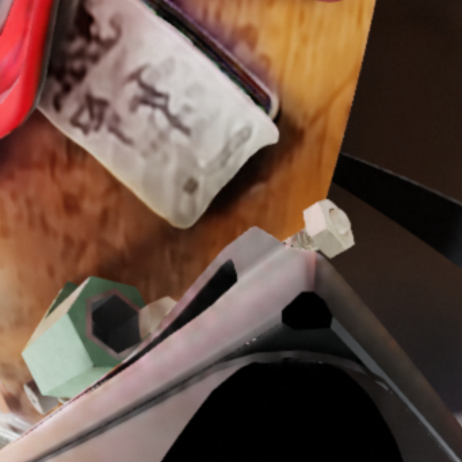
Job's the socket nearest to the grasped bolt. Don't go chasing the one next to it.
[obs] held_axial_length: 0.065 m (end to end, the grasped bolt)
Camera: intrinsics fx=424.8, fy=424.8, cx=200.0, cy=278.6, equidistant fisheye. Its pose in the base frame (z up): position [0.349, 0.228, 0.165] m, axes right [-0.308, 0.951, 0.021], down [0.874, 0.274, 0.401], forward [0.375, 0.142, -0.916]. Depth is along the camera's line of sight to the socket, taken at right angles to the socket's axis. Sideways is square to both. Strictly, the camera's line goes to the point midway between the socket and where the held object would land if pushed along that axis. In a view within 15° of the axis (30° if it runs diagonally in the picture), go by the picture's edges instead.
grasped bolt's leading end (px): (159, 328)
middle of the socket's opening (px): (116, 323)
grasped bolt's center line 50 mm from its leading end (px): (288, 252)
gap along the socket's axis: 2.0 mm
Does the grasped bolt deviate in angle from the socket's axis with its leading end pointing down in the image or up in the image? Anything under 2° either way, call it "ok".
ok
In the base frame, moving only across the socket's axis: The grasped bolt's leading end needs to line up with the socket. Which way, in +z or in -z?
+z
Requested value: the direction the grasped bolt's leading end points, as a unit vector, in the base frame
[0.80, -0.41, -0.44]
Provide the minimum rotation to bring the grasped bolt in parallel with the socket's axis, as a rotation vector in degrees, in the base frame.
[0, 0, 0]
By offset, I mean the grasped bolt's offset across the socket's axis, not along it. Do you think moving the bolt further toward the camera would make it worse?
No
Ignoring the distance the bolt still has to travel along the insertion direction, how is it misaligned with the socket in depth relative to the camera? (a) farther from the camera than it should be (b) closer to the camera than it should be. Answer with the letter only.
a
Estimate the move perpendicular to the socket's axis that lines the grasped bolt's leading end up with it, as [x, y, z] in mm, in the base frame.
[-2.8, -11.9, 6.1]
